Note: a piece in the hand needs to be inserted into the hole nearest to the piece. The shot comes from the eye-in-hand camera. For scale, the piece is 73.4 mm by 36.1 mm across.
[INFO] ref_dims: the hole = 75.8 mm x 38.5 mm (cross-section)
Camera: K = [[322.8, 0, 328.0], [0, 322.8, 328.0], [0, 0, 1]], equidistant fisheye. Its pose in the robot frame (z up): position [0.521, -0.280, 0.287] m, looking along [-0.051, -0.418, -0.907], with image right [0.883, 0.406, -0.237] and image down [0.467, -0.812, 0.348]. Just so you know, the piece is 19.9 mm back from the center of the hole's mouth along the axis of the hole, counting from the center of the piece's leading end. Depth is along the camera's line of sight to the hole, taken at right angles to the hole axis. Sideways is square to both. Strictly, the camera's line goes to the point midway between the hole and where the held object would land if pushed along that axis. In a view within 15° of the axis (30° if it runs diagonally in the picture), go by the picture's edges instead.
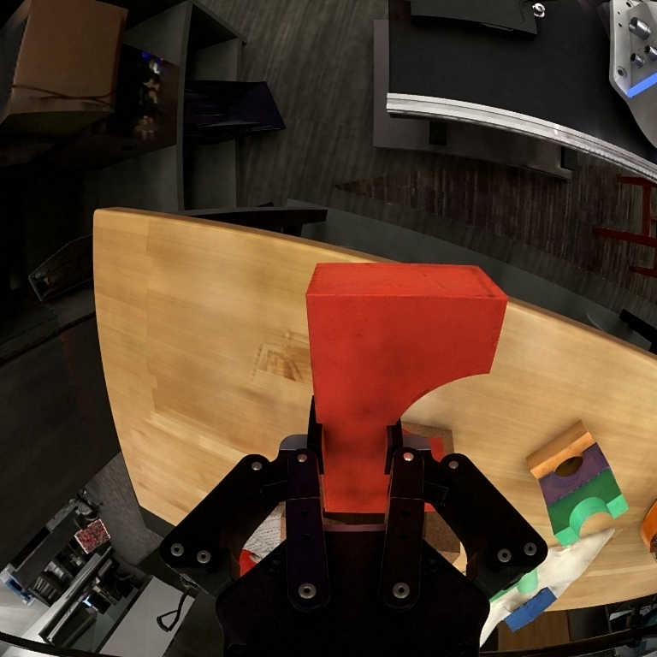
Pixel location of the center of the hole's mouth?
(375, 507)

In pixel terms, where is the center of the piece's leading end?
(381, 490)

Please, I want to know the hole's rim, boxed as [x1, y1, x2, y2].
[317, 477, 427, 538]

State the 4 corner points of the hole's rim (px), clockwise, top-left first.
(330, 477), (427, 497), (425, 538), (317, 515)

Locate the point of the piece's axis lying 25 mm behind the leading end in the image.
(385, 469)

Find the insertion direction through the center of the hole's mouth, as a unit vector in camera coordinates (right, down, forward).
[-0.11, 0.92, 0.38]

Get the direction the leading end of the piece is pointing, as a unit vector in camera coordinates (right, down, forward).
[0.04, 0.87, 0.49]

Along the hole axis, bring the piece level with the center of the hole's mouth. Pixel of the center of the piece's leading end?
(375, 507)

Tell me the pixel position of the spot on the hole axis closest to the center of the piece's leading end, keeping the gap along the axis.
(381, 490)

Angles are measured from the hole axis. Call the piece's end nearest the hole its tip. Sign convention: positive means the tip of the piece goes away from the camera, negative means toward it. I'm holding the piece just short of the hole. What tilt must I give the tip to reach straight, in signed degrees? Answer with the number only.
-10

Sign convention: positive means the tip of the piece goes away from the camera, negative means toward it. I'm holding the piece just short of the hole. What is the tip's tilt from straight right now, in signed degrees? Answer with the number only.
10

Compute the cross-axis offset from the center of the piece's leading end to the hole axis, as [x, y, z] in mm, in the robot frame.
[-0.1, 0.0, 0.3]

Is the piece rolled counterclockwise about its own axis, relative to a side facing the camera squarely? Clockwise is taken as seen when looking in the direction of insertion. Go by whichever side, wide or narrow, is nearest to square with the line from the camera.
Yes

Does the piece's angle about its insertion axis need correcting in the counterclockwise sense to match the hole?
No.

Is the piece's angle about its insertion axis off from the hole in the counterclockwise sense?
Yes.
